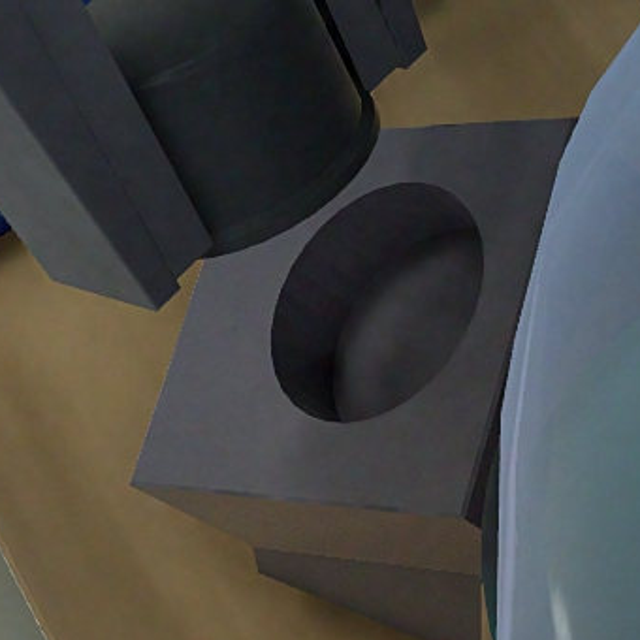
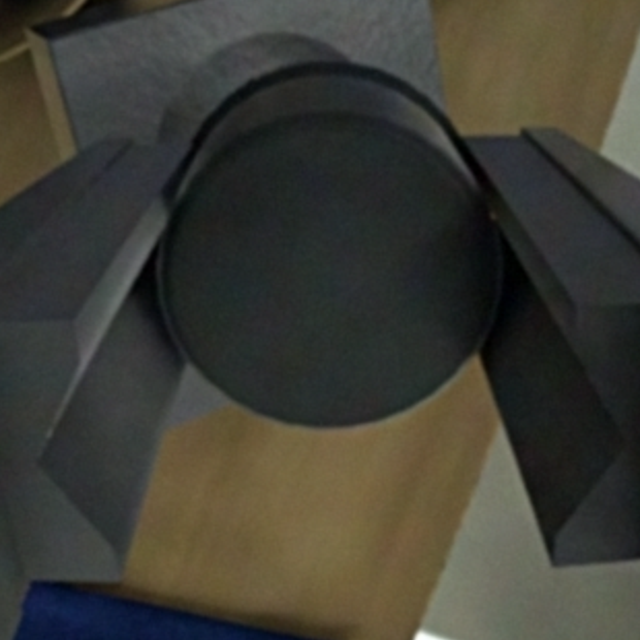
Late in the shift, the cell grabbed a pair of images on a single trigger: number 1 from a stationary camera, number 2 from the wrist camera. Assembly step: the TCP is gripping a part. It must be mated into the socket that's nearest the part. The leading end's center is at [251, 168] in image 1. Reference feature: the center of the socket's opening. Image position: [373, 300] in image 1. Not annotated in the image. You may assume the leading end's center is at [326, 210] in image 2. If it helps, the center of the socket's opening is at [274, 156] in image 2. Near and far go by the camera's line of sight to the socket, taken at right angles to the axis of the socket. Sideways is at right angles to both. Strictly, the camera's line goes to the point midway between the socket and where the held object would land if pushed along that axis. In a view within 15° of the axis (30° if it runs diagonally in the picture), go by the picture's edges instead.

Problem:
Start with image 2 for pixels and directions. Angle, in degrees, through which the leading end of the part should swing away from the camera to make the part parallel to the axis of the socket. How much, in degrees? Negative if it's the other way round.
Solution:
-19

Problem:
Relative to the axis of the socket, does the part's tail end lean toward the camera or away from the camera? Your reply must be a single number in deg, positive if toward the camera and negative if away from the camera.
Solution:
19

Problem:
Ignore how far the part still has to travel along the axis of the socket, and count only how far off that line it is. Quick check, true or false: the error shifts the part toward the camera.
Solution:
True

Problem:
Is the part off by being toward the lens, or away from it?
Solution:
Toward the lens, 4 mm.

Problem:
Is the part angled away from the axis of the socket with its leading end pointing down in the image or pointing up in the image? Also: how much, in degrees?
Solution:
Up, 14 degrees
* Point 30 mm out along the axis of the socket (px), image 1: [243, 208]
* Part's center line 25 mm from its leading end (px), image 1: [168, 14]
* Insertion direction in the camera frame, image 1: [0.55, 0.36, 0.75]
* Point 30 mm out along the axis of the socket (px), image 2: [358, 202]
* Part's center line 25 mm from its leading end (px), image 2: [330, 284]
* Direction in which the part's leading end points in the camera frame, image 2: [-0.09, -0.40, 0.91]
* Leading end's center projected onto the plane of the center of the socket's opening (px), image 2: [243, 159]
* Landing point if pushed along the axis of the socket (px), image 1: [388, 268]

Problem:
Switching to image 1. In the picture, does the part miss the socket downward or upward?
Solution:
It misses upward in the picture.

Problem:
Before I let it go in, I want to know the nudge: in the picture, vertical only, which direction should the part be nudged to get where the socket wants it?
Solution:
Down
